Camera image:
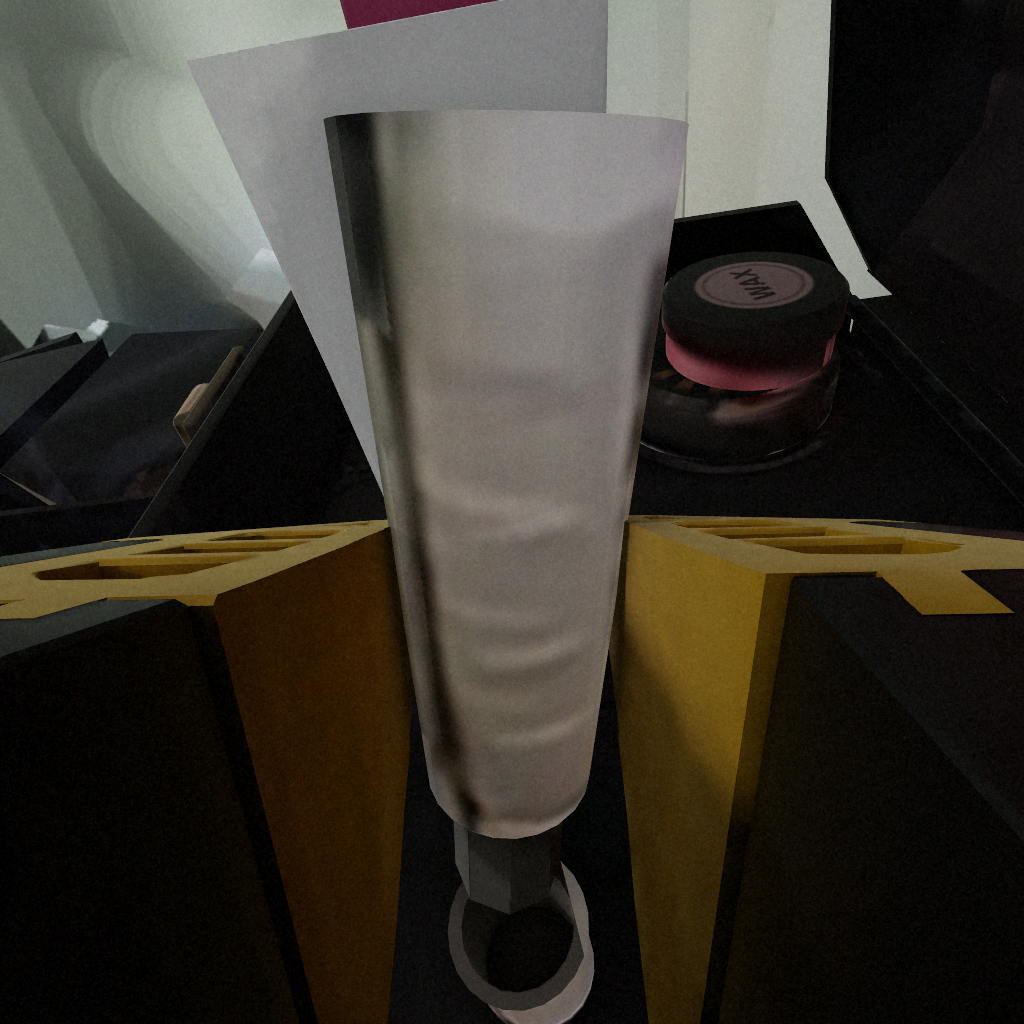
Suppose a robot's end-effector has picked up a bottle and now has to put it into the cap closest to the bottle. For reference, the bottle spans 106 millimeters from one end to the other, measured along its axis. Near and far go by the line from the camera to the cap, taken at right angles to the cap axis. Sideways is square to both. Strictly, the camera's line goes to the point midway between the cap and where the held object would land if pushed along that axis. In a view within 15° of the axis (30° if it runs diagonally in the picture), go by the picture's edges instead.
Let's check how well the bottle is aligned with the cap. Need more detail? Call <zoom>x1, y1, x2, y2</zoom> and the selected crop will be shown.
<zoom>190, 504, 710, 1024</zoom>
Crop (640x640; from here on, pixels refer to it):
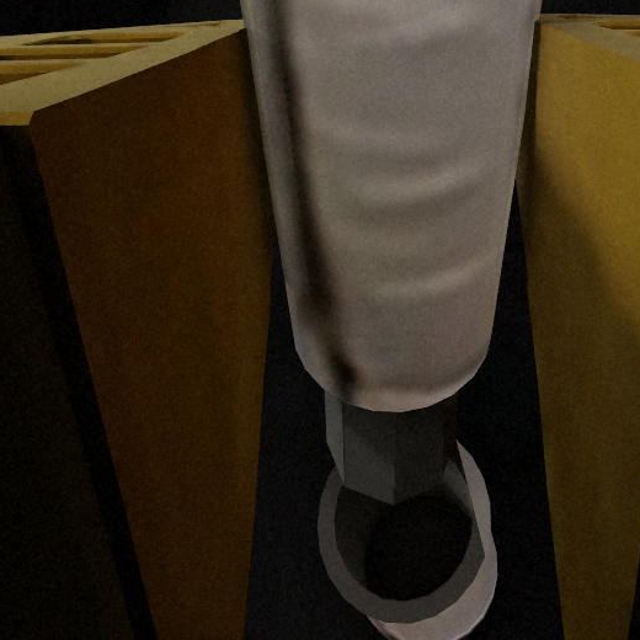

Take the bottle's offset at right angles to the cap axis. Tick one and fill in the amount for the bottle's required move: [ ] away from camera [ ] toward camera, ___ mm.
Toward camera, 7 mm

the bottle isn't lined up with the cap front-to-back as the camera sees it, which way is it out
back, away from the camera

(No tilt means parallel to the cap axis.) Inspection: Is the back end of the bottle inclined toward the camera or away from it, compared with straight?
The back end is inclined 9° away from the camera.

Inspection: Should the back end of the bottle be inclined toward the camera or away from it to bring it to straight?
The back end should be inclined 9° toward the camera.

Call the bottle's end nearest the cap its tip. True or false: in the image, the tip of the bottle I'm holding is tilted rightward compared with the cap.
False
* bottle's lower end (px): (391, 440)
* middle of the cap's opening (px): (403, 515)
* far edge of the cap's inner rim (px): (375, 447)
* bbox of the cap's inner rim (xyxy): [334, 441, 472, 599]
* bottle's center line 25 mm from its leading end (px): (391, 310)
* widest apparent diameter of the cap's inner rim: 160 px
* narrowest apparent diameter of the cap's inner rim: 138 px
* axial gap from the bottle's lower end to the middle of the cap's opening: 7 mm
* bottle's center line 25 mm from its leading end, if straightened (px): (358, 357)
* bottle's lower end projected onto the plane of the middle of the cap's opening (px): (398, 457)
